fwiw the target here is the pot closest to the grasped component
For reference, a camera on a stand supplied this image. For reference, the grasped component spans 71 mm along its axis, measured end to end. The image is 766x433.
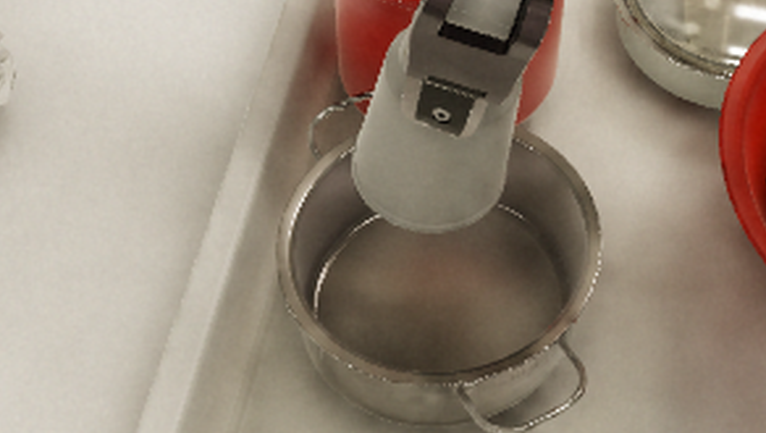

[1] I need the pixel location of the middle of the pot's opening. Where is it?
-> [442, 237]
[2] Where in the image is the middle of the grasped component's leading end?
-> [429, 166]
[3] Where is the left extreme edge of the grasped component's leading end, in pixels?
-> [351, 161]
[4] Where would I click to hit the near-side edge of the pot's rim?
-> [440, 372]
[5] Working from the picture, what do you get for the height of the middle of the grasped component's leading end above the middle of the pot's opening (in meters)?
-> 0.0170
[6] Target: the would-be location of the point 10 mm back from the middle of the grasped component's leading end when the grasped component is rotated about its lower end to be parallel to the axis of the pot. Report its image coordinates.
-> [429, 146]
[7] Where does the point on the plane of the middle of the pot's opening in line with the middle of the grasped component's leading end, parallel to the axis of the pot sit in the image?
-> [429, 199]
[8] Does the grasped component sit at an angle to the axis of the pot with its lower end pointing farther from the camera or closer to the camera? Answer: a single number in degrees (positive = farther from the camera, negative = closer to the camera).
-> +3
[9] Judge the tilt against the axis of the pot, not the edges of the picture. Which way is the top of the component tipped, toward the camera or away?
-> toward
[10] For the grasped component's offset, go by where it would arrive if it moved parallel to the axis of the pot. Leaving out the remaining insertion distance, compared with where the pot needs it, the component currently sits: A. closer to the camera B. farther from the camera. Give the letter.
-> B
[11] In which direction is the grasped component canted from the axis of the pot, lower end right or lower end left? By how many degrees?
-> 8° left
